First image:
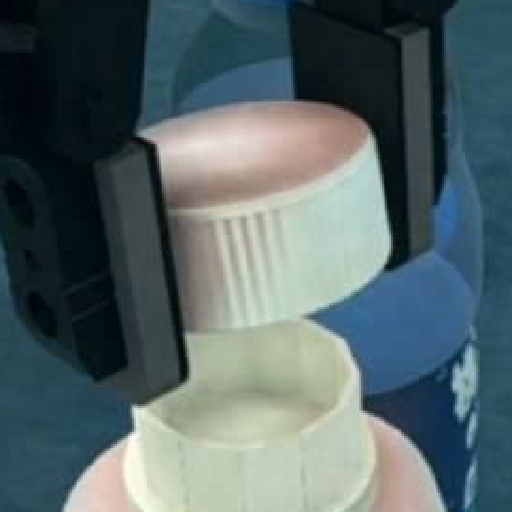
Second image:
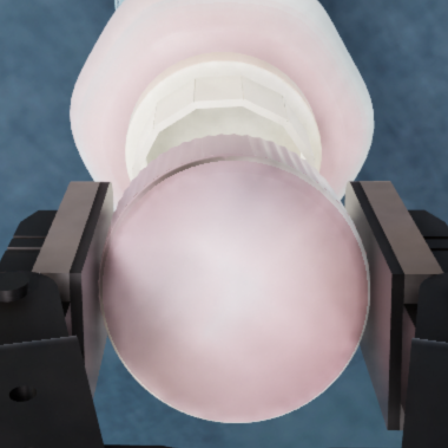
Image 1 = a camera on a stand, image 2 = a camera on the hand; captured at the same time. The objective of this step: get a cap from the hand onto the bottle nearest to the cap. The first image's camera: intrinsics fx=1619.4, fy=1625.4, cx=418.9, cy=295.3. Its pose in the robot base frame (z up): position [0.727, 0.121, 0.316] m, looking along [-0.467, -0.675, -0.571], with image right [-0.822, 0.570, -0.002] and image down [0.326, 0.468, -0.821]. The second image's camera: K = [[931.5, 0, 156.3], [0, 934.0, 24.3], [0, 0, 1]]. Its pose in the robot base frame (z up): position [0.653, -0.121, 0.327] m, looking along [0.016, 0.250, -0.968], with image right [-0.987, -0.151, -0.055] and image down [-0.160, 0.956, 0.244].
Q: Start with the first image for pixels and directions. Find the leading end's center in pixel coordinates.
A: (251, 266)
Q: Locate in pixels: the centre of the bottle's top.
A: (244, 376)
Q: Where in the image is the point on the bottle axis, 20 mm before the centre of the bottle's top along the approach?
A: (236, 264)
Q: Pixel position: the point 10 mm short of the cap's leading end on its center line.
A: (238, 202)
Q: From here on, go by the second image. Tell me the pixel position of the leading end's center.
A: (229, 256)
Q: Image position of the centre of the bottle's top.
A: (224, 186)
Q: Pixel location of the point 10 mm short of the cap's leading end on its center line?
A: (231, 275)
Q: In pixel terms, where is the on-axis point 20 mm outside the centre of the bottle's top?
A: (226, 237)
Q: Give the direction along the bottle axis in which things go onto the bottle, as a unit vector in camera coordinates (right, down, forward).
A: [0.06, -0.24, 0.97]
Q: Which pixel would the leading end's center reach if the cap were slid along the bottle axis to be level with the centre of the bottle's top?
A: (226, 201)
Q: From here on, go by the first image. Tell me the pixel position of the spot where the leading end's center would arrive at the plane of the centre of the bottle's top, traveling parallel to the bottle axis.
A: (259, 383)
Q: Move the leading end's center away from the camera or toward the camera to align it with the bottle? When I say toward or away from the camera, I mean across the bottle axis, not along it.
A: Away
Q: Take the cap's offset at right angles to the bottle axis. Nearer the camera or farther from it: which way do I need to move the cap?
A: Farther from it.
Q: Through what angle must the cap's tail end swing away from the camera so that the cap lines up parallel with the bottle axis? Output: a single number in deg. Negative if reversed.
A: -10
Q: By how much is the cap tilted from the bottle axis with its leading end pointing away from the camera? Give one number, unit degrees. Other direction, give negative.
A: -10
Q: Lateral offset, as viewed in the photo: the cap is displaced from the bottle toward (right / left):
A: Right
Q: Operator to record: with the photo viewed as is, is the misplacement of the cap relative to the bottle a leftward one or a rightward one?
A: Rightward
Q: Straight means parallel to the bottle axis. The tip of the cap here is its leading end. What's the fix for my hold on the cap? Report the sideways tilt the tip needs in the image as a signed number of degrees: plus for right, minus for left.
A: -6°
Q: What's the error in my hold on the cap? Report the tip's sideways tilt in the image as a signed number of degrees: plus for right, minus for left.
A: 6°
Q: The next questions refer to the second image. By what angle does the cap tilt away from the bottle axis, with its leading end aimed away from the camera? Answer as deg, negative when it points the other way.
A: 11
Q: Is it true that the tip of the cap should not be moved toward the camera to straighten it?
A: No
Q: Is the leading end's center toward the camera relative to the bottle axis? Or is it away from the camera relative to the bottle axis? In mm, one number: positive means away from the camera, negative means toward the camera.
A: 3
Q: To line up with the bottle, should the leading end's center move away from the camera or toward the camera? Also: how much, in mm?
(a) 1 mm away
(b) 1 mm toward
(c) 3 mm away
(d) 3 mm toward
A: d
